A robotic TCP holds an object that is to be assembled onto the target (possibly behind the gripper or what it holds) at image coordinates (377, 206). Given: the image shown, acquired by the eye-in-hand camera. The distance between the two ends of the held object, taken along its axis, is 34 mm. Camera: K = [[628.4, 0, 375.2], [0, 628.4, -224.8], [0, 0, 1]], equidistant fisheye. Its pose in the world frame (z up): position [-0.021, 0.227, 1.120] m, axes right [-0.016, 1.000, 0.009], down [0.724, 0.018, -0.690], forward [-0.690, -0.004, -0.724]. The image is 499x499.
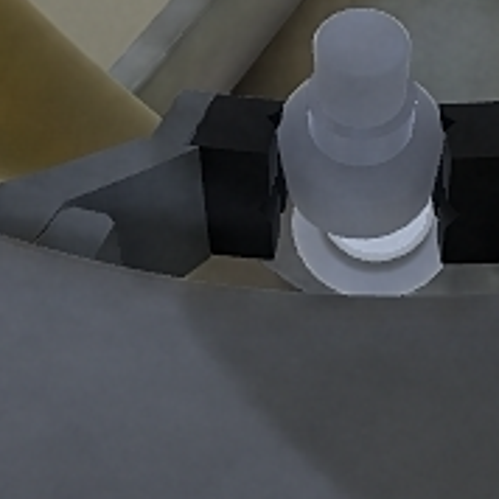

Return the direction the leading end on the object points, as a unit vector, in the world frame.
[0.32, -0.01, -0.95]
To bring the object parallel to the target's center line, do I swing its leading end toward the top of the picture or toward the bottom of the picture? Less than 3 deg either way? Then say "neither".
Up
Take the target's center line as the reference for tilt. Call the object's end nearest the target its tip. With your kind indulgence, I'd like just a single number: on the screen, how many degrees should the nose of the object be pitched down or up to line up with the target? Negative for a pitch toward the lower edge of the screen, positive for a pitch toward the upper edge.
+19°
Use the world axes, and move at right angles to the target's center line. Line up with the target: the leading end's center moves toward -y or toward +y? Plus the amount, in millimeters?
+y, 3 mm
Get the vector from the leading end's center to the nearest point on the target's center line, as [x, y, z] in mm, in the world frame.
[4.8, 2.6, 0.0]
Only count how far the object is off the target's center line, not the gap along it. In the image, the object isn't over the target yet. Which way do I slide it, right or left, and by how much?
Right, 3 mm
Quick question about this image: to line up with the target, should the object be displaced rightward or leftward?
It should be displaced rightward.
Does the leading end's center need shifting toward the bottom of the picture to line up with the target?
Yes
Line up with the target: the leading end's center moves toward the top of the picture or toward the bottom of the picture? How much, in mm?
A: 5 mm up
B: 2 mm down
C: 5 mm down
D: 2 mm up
C
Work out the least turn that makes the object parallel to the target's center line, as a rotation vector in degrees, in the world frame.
[1, 19, 0]
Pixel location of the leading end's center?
(360, 174)
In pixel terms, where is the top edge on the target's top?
(377, 156)
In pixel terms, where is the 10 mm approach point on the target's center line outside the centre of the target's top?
(378, 201)
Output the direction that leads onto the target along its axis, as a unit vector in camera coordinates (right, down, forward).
[-0.01, 0.69, 0.72]
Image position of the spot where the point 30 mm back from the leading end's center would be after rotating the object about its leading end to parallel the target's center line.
(356, 139)
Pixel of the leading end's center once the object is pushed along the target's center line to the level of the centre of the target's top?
(360, 177)
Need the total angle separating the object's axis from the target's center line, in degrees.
19 deg
